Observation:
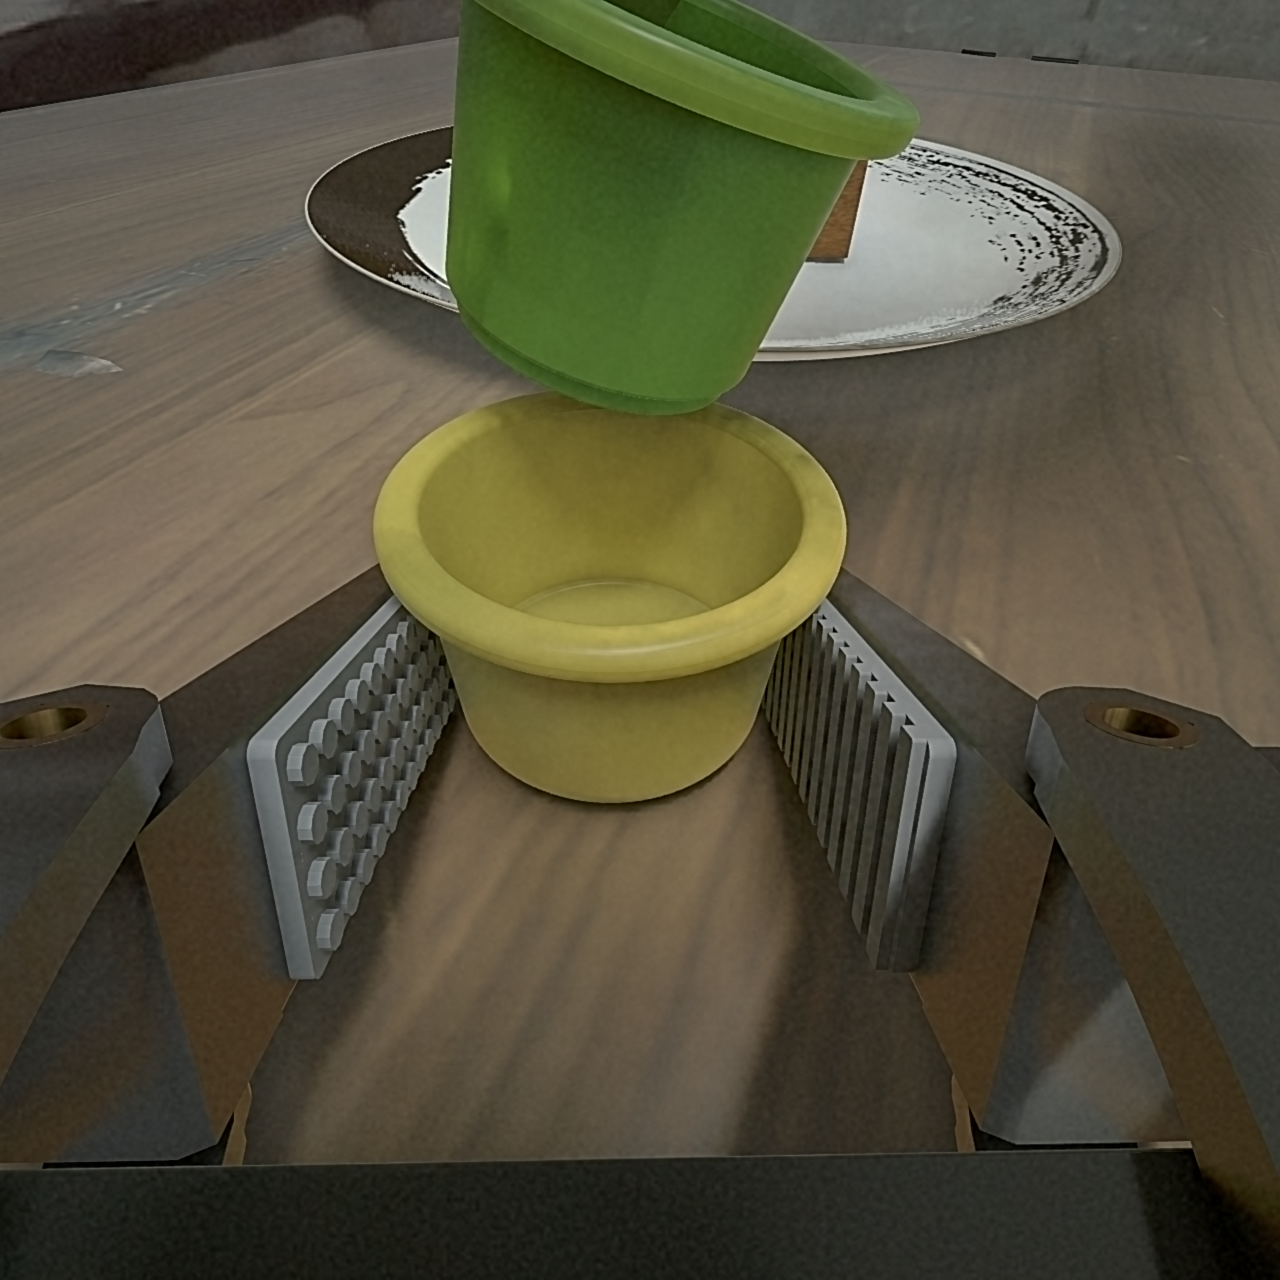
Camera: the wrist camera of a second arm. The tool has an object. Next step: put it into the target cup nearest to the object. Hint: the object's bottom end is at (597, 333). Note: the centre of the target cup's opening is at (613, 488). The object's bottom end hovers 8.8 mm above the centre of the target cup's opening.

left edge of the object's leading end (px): (456, 291)
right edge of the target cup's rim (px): (805, 489)
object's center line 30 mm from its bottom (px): (676, 57)
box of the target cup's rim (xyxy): [415, 397, 807, 619]
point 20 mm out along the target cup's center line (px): (614, 314)
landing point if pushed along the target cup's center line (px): (598, 397)
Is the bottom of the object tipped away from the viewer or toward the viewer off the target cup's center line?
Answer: away
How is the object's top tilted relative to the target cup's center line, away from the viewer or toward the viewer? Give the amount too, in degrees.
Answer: toward, 3°
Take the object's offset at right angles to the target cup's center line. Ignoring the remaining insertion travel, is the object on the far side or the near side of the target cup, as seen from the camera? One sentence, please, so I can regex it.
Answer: It is on the far side.
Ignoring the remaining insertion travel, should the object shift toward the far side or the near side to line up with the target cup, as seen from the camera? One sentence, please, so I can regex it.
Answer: It should shift toward the near side.
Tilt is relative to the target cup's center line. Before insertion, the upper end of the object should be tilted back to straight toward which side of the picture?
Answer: Left
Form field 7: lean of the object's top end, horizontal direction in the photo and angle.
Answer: Right, 16°
